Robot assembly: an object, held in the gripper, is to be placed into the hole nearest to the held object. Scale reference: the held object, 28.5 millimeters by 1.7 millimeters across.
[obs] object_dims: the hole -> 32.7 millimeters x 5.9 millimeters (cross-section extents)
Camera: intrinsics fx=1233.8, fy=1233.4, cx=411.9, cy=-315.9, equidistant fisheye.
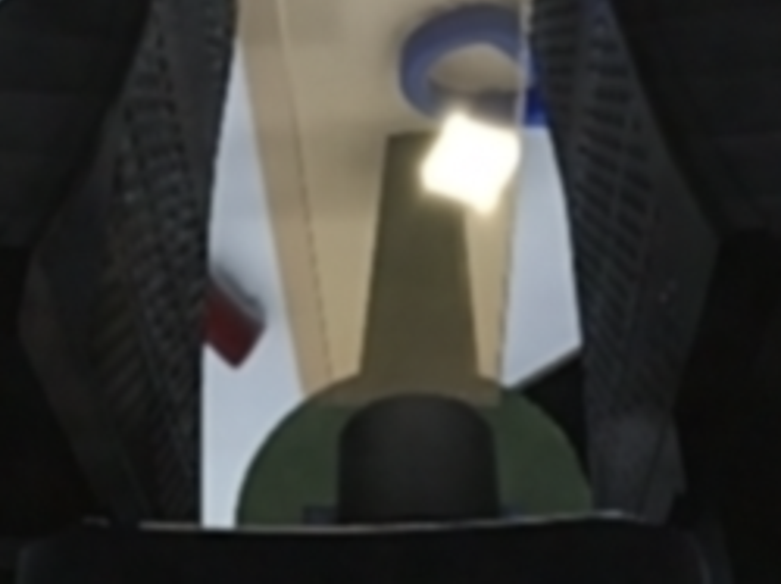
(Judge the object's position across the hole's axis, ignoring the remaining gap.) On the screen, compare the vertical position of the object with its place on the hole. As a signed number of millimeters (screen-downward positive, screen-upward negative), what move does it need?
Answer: +14 mm
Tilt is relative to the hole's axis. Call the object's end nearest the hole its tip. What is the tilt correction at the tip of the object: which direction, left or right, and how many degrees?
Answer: Right, 6°
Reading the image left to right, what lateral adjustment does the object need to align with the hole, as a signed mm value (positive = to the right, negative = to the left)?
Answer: -2 mm
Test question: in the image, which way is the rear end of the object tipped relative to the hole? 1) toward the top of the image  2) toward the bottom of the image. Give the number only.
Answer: 1
